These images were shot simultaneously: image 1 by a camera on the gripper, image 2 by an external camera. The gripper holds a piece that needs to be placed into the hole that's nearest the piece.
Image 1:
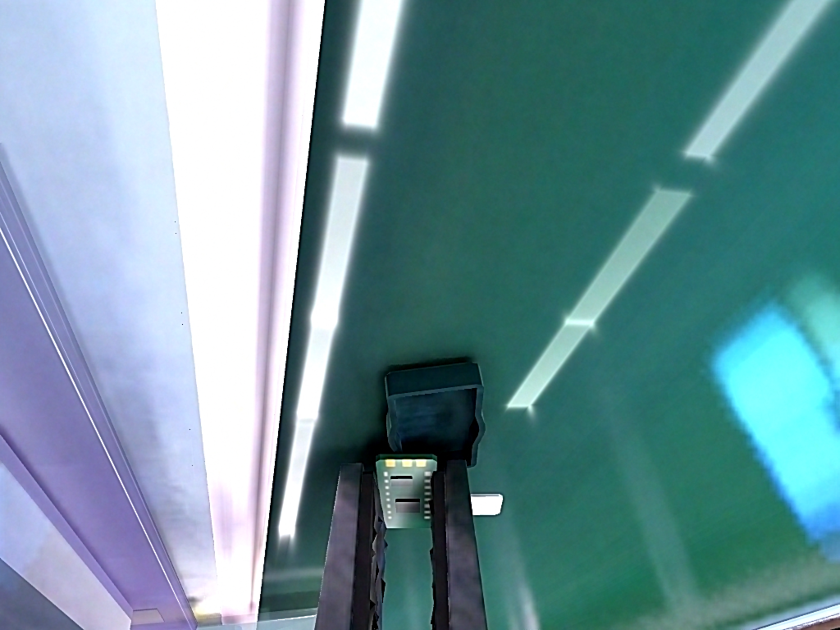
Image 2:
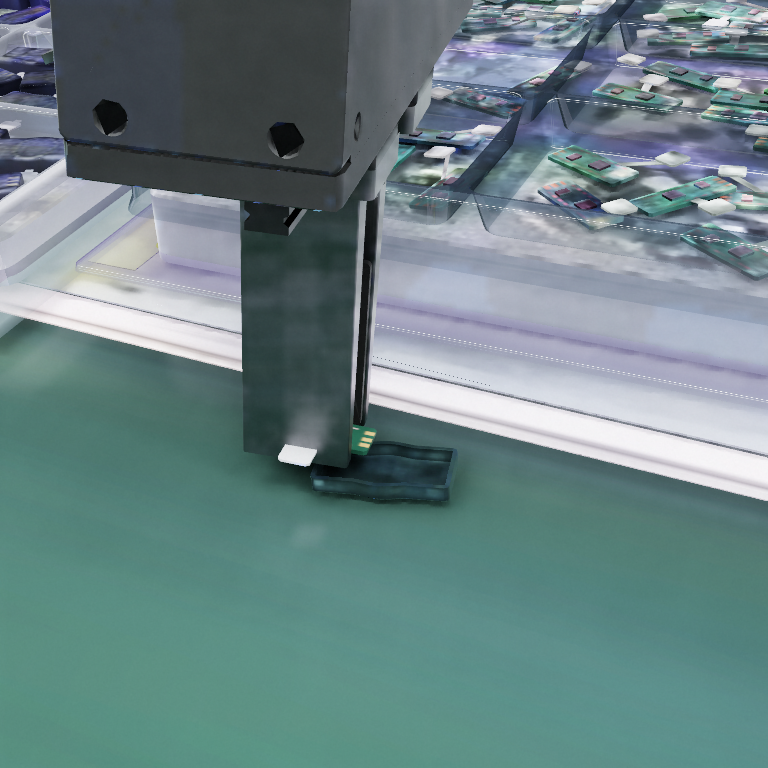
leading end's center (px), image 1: (407, 491)
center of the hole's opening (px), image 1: (436, 435)
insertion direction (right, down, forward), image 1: [-0.13, -0.79, 0.59]
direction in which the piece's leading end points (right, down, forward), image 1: [0.00, -0.73, 0.69]
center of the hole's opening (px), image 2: (384, 463)
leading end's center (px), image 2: (314, 433)
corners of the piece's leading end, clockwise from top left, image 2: (265, 411), (377, 433), (366, 456), (251, 433)
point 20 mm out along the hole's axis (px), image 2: (378, 394)
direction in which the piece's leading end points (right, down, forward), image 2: [-0.08, 0.87, 0.49]
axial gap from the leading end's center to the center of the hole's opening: 2.4 mm
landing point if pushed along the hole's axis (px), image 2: (315, 441)
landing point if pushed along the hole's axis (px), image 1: (406, 479)
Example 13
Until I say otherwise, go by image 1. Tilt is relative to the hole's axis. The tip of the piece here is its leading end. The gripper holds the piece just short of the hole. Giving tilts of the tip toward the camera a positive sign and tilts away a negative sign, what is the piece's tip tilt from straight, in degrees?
-7°
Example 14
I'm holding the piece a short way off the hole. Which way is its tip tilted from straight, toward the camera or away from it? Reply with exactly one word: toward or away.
away
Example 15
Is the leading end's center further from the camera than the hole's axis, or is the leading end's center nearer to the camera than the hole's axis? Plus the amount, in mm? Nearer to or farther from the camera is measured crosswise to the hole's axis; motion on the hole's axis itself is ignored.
further, 18.3 mm
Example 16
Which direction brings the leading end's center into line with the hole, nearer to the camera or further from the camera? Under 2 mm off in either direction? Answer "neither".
nearer
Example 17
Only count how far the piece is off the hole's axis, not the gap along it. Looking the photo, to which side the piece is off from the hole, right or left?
Left
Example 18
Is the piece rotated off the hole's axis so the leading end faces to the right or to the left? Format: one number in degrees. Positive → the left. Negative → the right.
-7
